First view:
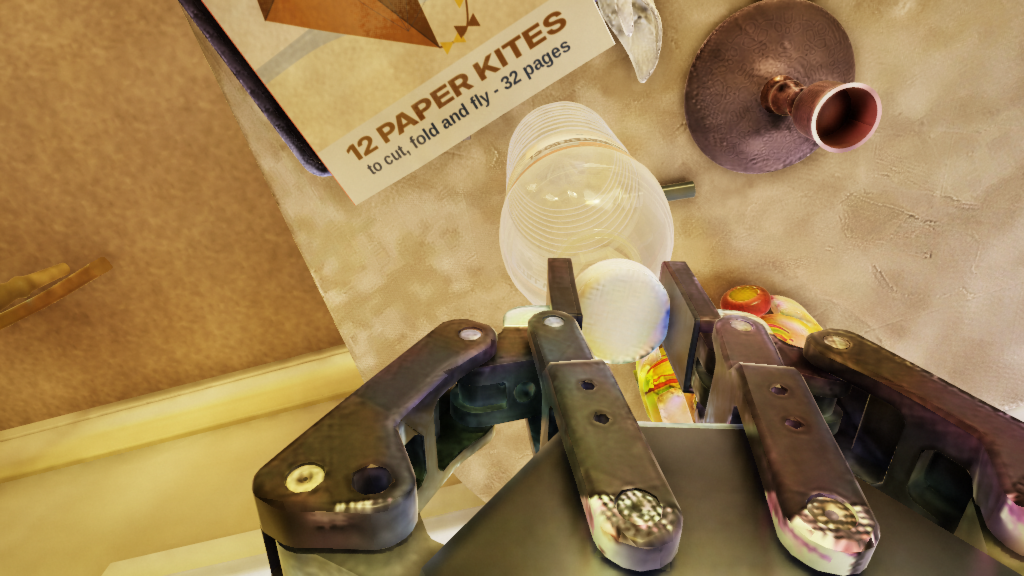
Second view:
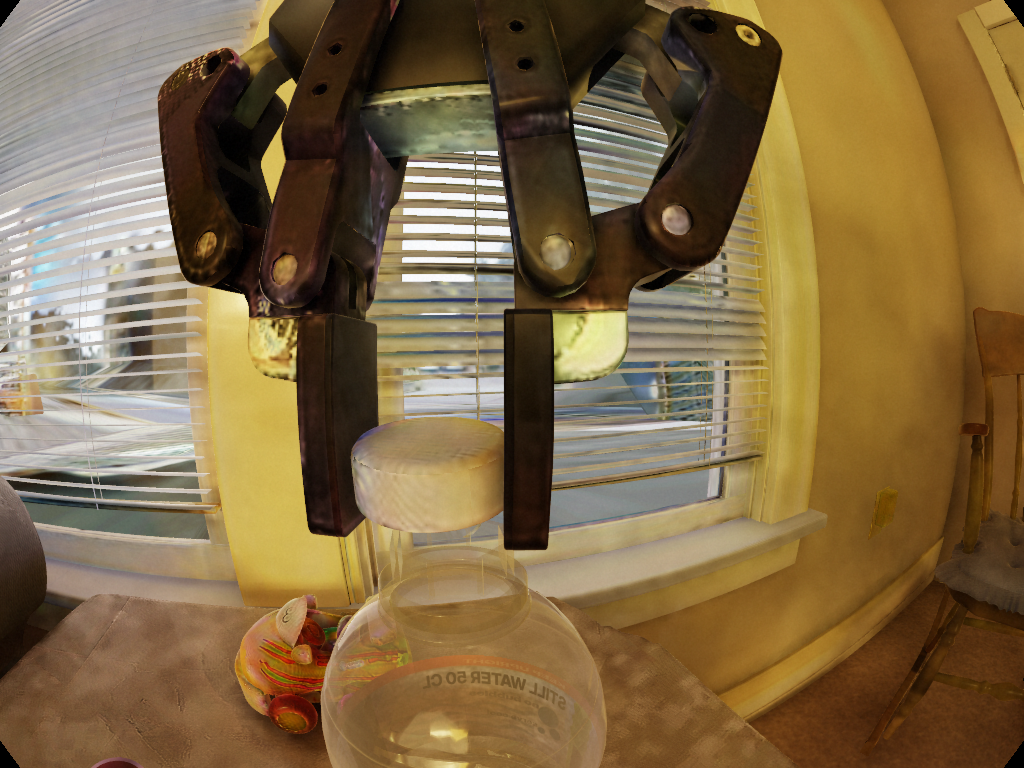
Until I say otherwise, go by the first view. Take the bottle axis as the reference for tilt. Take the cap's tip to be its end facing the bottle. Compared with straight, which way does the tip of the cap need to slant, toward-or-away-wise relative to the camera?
Toward the camera

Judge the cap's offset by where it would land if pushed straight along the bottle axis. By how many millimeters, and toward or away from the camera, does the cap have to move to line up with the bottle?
1.9 mm toward the camera.

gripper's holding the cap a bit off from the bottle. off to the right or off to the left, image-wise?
to the right

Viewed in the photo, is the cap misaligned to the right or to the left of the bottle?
Right

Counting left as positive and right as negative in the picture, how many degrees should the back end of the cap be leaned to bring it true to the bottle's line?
3.0°

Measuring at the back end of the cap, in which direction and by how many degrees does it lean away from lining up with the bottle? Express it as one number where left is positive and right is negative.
-3.0°
